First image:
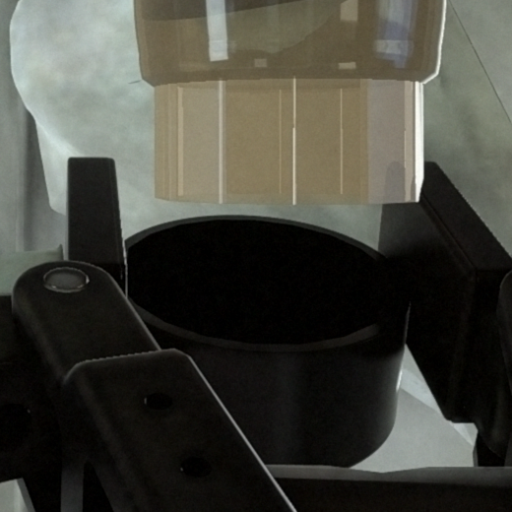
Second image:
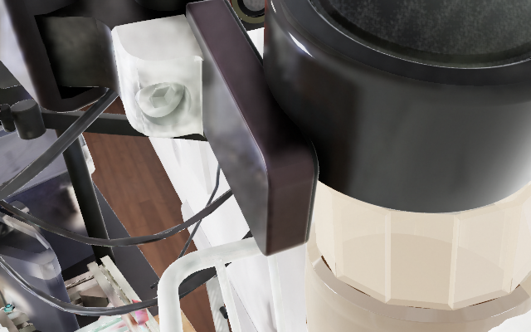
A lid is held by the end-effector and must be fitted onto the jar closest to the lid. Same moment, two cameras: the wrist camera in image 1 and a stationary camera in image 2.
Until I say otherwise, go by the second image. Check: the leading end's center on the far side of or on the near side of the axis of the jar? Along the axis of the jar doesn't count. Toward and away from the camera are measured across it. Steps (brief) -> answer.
The second image: leading end at (403, 101), jar at (424, 153)
The first image: leading end at (254, 274), jar at (286, 199)
Let g be the gap along the axis, d the offset away from the second image's camera, and s the offset to the right in the second image
s ≈ -3.4 mm
In the second image it looks 8.1 mm out along the axis: 0.87 g + 0.49 d + 0.01 s = 8.1
In the first image it looks -4.5 mm across the axis (right is positive): 0.72 d + 0.7 s = -4.5
Solving: g = 11.0 mm, d = -2.9 mm
=> Near side
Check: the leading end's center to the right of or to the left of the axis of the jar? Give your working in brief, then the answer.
Leading end at (403, 101), jar at (424, 153)
Gap along the axis ≈ 10.9 mm
Pushed straight on, it lands at (402, 162)
Its miss has a component of 21.5 px left
Scale that way ≈ 6.23 px/mm
Offset = 21.5 / 6.23 = 3.5 mm
=> Left
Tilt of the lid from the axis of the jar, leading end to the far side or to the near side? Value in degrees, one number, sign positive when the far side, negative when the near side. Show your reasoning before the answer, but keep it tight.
If it were straight, the lid would be seen about 66° from end-on
It's seen about 50° from end-on
Its back end leans 66 - 50 = 16° to the near side, so its leading end points to the far side
=> 16
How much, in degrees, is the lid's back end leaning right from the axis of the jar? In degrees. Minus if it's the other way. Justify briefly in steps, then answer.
Leading end at (403, 101)
10 mm back along its center line: (417, 48)
If it were straight, that would be at (403, 38)
The difference has a component of 14.0 px right
At about 7.13 px/mm, that's 14.0 / 7.13 = 2.0 mm
Its back end leans asin(2.0 / 10) = 12° that way, so its leading end points left
=> 12
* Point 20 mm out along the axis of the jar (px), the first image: (285, 338)
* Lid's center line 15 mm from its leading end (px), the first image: (247, 365)
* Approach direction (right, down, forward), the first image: [0.01, -1.00, 0.01]
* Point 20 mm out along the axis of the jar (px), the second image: (427, 37)
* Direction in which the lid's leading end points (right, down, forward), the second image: [-0.03, 0.67, 0.75]
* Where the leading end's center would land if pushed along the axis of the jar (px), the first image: (254, 199)
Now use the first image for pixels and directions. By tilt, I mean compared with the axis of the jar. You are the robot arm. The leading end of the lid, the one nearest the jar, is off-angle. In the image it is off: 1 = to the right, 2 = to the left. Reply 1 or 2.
1
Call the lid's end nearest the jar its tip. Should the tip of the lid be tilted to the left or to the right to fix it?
The tip should be tilted to the left.
